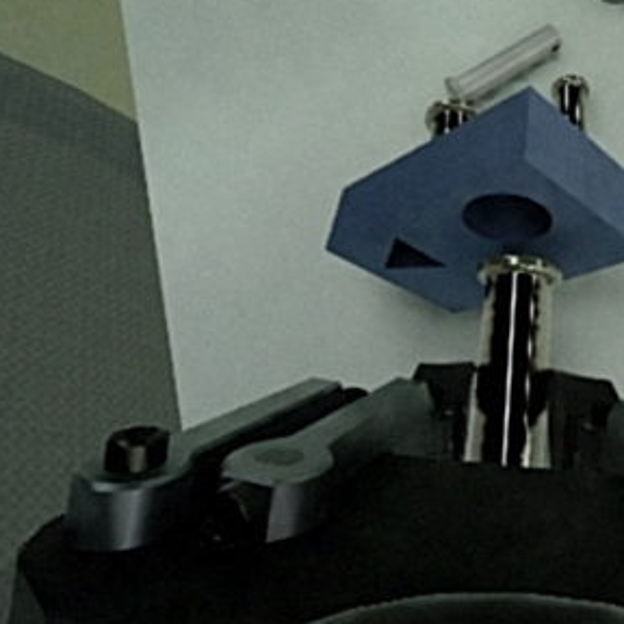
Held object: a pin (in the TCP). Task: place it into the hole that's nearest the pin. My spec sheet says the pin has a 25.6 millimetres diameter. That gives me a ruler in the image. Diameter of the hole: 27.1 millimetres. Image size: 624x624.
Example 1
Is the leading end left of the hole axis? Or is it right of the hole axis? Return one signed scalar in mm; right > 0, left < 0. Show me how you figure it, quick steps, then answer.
Leading end at [519, 268], hole at [506, 219]
Gap along the axis ≈ 9.2 mm
Pushed straight in, it lands at [521, 242]
Its miss has a component of 17.2 px right
Scale that way ≈ 3.27 px/mm
Offset = 17.2 / 3.27 = 5.3 mm
Answer: 5.3
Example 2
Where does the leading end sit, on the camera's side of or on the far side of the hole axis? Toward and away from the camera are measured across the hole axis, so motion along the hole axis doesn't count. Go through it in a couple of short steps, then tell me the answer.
Leading end at [519, 268], hole at [506, 219]
Gap along the axis ≈ 9.2 mm
Pushed straight in, it lands at [521, 242]
Its miss has a component of 21.5 px away from the camera
Scale that way ≈ 1.67 px/mm
Offset = 21.5 / 1.67 = 12.9 mm
Answer: far side
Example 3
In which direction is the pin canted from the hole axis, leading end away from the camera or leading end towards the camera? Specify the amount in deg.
towards, 8°
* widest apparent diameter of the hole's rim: 91 px
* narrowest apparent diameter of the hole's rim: 48 px
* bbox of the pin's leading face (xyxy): [478, 253, 561, 282]
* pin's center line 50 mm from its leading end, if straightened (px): [506, 446]
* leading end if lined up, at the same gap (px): [504, 246]
